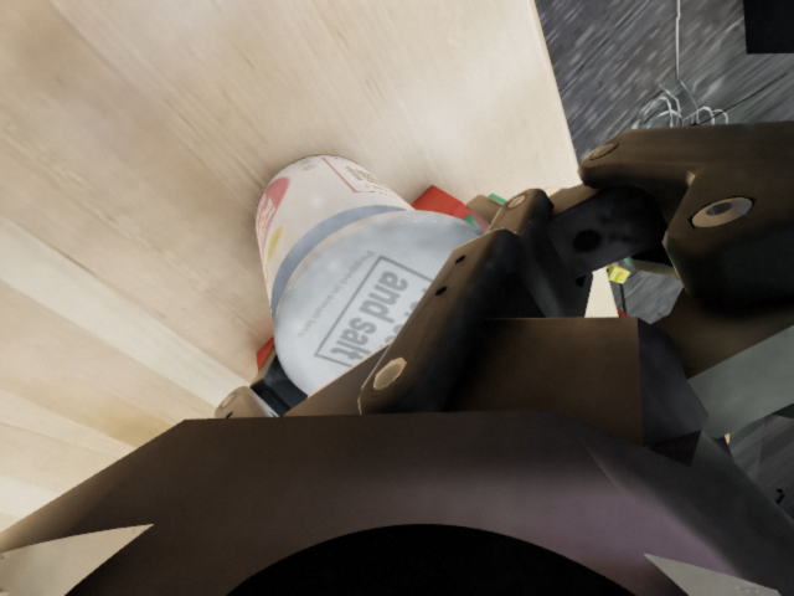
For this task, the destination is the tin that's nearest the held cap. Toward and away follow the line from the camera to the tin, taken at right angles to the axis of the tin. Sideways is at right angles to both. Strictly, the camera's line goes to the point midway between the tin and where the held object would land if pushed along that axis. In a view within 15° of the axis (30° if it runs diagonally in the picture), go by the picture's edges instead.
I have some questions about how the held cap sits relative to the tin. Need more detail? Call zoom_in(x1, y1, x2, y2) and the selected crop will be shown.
zoom_in(130, 0, 570, 440)
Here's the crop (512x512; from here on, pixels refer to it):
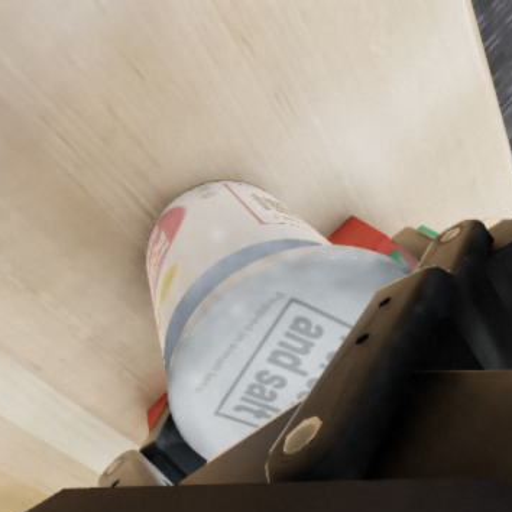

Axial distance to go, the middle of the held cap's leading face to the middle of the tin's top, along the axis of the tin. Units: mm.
27 mm

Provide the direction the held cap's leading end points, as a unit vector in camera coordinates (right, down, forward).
[-0.18, -0.55, 0.81]

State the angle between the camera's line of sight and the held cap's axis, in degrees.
39°

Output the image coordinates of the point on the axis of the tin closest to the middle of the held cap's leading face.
(308, 394)

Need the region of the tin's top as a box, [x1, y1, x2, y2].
[163, 238, 380, 435]

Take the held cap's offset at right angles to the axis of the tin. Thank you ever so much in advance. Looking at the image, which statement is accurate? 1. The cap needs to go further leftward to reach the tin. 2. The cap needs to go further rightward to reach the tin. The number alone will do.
1

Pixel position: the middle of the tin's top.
(280, 348)

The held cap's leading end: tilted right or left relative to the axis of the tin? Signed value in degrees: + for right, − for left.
+11

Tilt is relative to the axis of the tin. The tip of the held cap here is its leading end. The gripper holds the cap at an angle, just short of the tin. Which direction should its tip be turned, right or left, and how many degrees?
Left, 11 degrees

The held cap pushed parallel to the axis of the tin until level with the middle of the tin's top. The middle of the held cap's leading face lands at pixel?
(286, 331)

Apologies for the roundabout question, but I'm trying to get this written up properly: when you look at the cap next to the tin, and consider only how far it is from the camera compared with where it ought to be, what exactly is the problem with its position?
It's too close to the camera

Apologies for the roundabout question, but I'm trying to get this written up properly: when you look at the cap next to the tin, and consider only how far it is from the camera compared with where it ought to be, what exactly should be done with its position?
Move it farther from the camera

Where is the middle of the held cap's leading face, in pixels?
(316, 375)
